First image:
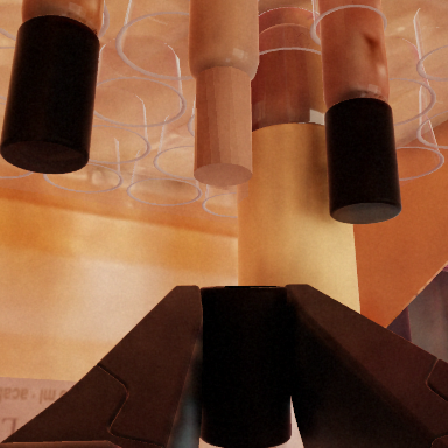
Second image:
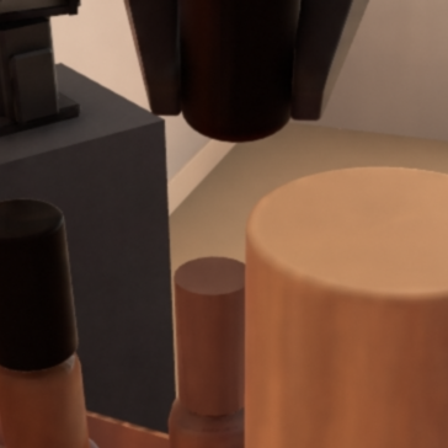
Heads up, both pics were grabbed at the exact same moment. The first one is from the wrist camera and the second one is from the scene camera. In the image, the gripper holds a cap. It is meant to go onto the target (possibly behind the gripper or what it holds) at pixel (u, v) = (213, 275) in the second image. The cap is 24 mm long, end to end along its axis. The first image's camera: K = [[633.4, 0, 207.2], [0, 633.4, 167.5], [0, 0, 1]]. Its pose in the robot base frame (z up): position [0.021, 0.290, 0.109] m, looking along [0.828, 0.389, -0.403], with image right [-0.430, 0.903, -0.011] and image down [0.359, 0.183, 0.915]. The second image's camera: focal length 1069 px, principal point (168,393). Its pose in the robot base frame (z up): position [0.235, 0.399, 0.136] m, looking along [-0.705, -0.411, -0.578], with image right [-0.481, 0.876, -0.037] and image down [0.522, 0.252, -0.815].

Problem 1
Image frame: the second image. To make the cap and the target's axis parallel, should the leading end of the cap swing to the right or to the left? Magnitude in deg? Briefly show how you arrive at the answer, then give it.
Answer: Leading end at (237,110)
10 mm back along its center line: (238,42)
If it were straight, that would be at (237,33)
The difference has a component of 1.4 px to the right
At about 8.03 px/mm, that's 1.4 / 8.03 = 0.2 mm
Its back end leans asin(0.2 / 10) = 1° that way, so its leading end points to the left
=> right, 1 degree
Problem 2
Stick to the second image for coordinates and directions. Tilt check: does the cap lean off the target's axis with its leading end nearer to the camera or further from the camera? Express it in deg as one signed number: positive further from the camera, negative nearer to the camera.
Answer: 15
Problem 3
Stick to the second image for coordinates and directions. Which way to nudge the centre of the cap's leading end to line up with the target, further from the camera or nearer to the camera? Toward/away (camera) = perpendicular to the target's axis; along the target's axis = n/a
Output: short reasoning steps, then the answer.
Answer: The second image: leading end at (237,110), target at (213,275)
The first image: leading end at (243,286), target at (222,175)
Let g be the gap along the axis, d the offset away from the second image's camera, and s the offset to the right in the second image
s ≈ 3.4 mm
In the second image it looks 21.4 mm out along the axis: 0.87 g + 0.49 d - 0.01 s = 21.4
In the first image it looks 18.5 mm out along the axis: 0.92 g - 0.39 d = 18.5
Solving: g = 22.1 mm, d = 4.6 mm
=> nearer
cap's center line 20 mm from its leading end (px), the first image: (245,412)
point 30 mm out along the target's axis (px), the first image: (222,340)
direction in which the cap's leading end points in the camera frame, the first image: [-0.01, -0.99, 0.16]
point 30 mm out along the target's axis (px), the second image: (209,61)
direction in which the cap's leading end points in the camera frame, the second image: [0.03, 0.64, 0.77]
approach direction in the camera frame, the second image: [0.04, 0.82, 0.58]
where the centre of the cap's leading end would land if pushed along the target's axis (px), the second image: (237,259)
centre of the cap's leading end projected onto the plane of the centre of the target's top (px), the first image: (241,165)
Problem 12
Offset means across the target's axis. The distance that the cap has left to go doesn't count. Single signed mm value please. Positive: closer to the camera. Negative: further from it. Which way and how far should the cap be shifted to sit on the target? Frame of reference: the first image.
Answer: -4.4
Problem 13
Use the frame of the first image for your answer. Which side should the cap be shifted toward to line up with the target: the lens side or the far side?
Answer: the far side
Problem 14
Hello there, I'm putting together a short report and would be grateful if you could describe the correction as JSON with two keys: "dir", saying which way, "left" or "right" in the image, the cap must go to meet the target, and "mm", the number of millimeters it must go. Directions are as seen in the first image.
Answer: {"dir": "left", "mm": 3.5}
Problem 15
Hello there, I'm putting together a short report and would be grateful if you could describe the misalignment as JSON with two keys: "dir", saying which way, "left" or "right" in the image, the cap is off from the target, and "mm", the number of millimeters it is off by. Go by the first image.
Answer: {"dir": "right", "mm": 3.5}
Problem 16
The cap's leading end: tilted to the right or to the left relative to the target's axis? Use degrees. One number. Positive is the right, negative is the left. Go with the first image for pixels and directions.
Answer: -1
